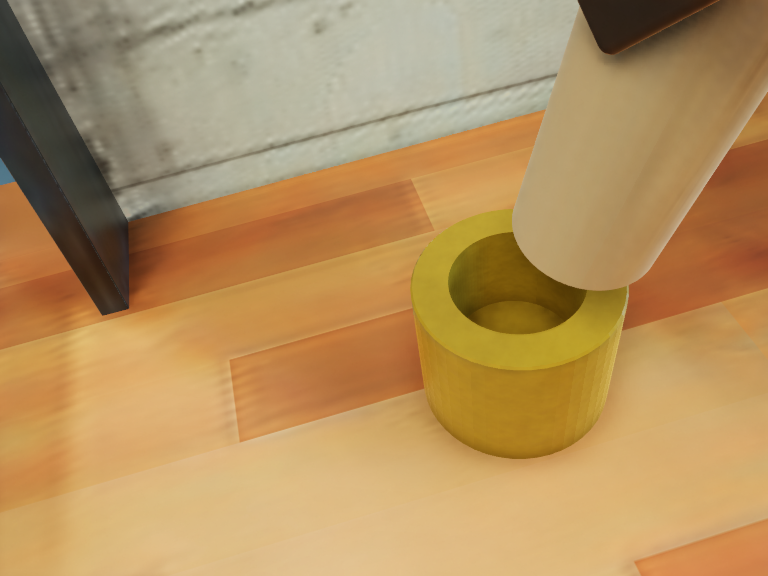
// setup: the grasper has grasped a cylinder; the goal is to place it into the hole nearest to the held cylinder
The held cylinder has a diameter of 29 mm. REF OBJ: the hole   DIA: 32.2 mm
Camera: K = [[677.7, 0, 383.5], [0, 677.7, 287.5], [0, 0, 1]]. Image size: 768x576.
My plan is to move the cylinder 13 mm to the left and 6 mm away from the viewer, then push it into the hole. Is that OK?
Not yet. Tilt the cylinder's tail end 11.4° to the left and 6.2° away from the viewer, pivoting on its leading end. Then make that move, and slide it straight in.
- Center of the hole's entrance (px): (516, 279)
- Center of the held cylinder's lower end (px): (584, 230)
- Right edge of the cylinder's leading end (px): (657, 243)
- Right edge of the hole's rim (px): (587, 285)
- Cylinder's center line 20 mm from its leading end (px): (617, 159)
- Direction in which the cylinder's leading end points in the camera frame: [-0.05, 0.55, 0.84]

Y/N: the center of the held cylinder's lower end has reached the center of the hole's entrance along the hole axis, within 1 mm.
No
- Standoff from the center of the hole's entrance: 23 mm
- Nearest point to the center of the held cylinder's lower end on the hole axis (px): (518, 205)
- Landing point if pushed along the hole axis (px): (574, 305)
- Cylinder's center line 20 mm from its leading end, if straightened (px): (594, 149)
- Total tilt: 13.0°
